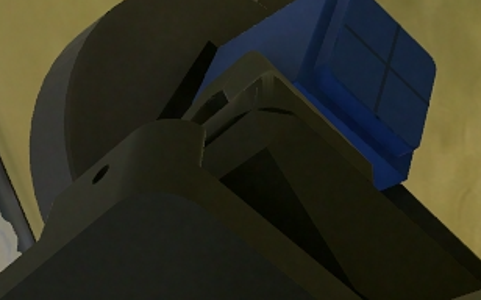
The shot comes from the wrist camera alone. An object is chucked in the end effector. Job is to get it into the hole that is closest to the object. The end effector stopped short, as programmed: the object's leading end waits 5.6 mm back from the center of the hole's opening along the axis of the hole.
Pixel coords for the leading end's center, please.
(246, 139)

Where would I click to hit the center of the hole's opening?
(233, 145)

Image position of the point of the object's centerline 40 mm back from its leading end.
(376, 72)

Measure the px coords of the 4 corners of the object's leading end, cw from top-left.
(218, 47), (312, 130), (277, 235), (169, 150)

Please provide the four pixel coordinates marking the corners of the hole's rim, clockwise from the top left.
(208, 39), (316, 138), (258, 258), (134, 153)

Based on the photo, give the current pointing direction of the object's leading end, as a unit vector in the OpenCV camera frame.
[-0.72, 0.39, 0.58]

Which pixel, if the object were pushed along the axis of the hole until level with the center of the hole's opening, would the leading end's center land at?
(232, 146)

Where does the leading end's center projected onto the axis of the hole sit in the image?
(247, 138)

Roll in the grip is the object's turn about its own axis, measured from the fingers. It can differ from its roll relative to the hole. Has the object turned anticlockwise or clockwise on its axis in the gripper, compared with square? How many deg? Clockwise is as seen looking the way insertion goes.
anticlockwise, 1°

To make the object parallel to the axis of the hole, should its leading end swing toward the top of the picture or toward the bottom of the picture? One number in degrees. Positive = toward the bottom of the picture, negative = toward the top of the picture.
0

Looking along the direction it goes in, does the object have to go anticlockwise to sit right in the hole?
No

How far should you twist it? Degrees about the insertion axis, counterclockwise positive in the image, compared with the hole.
-4

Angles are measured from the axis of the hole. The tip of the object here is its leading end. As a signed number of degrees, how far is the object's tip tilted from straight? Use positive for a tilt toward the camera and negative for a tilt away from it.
+5°

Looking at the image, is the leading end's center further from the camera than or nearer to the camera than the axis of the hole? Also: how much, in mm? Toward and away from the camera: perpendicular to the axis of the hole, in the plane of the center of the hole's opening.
nearer, 0.3 mm

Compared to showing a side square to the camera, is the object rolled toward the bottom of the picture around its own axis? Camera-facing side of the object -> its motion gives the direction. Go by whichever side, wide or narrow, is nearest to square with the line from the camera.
yes
